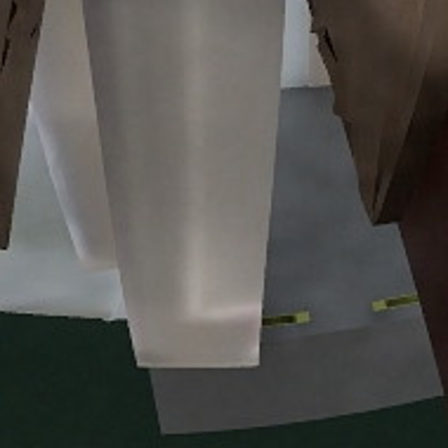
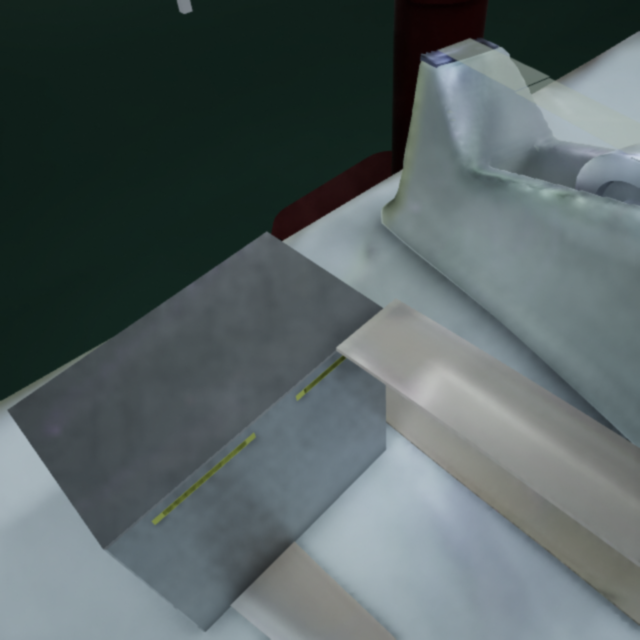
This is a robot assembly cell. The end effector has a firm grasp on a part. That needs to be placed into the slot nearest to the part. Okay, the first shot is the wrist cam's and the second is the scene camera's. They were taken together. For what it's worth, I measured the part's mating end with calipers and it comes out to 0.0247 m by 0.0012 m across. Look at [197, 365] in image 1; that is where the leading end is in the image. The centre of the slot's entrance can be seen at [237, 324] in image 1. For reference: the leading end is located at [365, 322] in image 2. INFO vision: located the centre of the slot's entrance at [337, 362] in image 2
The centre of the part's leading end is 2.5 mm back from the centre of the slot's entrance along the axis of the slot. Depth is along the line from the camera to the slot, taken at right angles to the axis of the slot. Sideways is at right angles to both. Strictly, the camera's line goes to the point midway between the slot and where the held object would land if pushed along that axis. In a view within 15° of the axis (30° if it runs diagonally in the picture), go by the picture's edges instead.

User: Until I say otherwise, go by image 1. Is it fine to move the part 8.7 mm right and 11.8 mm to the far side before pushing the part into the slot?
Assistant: No. Tilt the part's rear end 3° to the far side, pivoting on its leading end. Roll it 6° counterclockwise, as seen from its rear end. Then make that move, and slide it straight in.
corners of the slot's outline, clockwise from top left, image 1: [179, 325], [295, 314], [296, 322], [179, 333]
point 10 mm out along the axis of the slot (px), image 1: [238, 301]
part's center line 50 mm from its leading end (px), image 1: [186, 237]
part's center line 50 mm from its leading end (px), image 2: [533, 429]
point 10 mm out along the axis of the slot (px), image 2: [363, 383]
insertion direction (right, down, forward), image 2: [-0.69, -0.51, 0.51]
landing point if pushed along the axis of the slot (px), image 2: [358, 317]
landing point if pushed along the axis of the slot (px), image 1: [198, 370]
